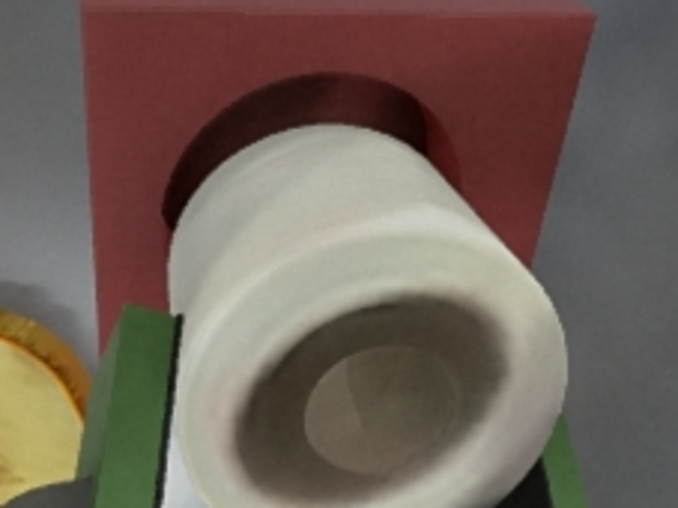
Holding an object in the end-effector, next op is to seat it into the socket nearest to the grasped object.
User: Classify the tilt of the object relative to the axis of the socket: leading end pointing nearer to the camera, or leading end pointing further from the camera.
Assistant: further
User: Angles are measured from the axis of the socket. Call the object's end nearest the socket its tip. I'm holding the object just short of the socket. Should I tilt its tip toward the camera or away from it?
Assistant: Toward the camera.
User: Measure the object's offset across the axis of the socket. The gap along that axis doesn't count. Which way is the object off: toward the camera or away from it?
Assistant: Away from the camera, 5 mm.
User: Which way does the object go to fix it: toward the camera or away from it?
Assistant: Toward the camera, 5 mm.
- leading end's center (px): [320, 267]
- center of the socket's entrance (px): [317, 217]
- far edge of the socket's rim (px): [362, 322]
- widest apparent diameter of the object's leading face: 299 px
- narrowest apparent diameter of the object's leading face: 262 px
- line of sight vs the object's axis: 29°
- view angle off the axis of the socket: 35°
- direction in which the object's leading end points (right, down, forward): [-0.19, -0.39, 0.90]
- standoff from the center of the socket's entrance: 9 mm
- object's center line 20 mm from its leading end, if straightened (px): [347, 332]
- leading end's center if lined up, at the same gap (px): [327, 240]
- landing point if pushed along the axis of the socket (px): [310, 242]
